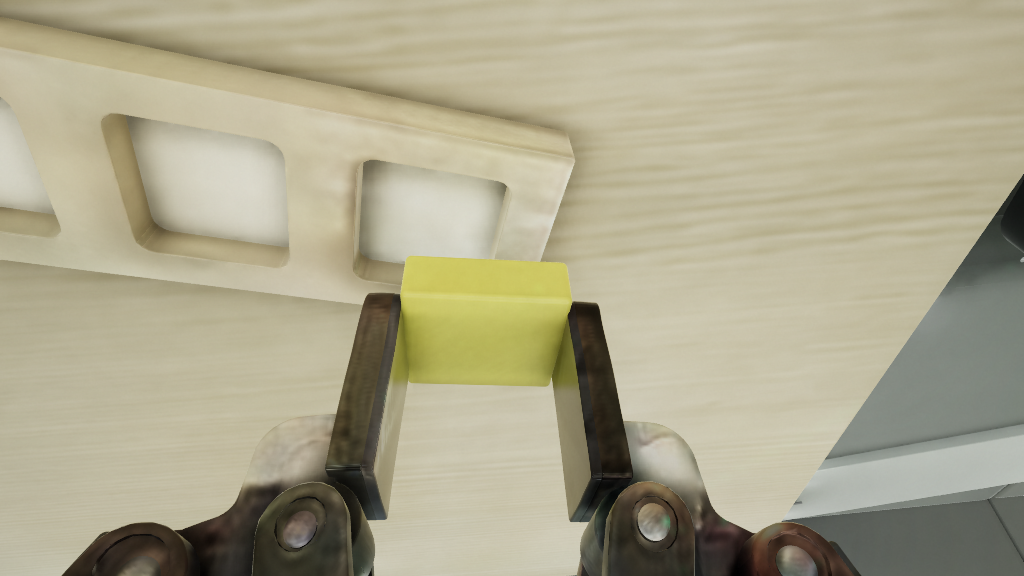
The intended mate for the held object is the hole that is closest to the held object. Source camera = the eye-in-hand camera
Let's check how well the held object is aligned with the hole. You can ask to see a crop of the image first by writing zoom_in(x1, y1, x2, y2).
zoom_in(250, 20, 690, 460)
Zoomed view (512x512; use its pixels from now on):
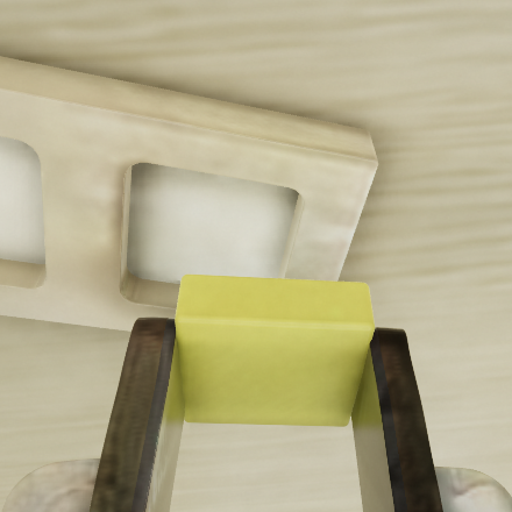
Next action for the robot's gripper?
Swing the held object's back end 5° closer to the camera, pivoting on its leading end. Roll it 8° clockwise, as seen from its back end. Shift the held object 13.4 mm left. Then slide it straight in.
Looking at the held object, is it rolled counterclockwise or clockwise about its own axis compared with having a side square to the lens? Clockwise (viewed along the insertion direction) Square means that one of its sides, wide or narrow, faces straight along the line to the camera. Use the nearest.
clockwise
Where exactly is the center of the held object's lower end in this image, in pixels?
(271, 333)
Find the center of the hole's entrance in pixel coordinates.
(207, 250)
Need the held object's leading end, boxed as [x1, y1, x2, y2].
[181, 270, 369, 383]
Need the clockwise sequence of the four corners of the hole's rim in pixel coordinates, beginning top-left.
(124, 157), (308, 191), (272, 322), (118, 301)
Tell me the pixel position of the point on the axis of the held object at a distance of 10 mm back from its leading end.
(271, 376)
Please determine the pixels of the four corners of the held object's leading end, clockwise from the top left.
(181, 270), (369, 279), (344, 383), (188, 378)
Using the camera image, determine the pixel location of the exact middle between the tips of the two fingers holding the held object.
(271, 350)
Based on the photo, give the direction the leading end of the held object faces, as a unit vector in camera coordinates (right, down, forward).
[-0.03, -0.73, 0.69]
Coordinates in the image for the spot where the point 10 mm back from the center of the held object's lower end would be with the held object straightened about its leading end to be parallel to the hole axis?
(272, 372)
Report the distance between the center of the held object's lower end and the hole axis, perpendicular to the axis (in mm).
13.4
